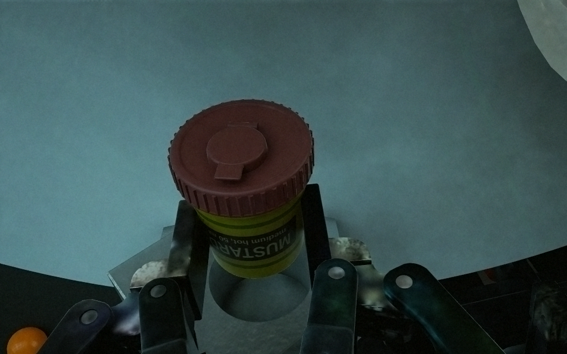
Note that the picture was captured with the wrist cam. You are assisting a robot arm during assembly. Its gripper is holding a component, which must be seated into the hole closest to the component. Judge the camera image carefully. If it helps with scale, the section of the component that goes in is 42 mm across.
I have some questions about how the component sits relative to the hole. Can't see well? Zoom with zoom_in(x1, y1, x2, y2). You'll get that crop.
zoom_in(160, 34, 480, 354)
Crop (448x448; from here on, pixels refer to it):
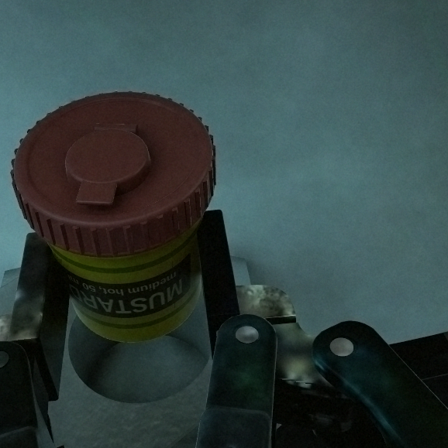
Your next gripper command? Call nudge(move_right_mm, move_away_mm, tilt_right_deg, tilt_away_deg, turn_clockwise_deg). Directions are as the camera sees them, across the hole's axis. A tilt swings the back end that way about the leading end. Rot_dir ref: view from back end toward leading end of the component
nudge(-1.0, -0.8, 1, 0, 0)
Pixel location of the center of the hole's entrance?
(140, 336)
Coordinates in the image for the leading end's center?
(136, 288)
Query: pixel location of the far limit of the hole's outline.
(131, 279)
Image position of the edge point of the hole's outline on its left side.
(68, 348)
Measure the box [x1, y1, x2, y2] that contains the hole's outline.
[68, 278, 213, 403]
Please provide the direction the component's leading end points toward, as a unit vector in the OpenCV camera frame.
[0.07, 0.69, 0.72]
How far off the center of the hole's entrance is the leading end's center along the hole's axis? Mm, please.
23.6 mm
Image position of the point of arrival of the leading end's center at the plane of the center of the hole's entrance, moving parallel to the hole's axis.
(143, 333)
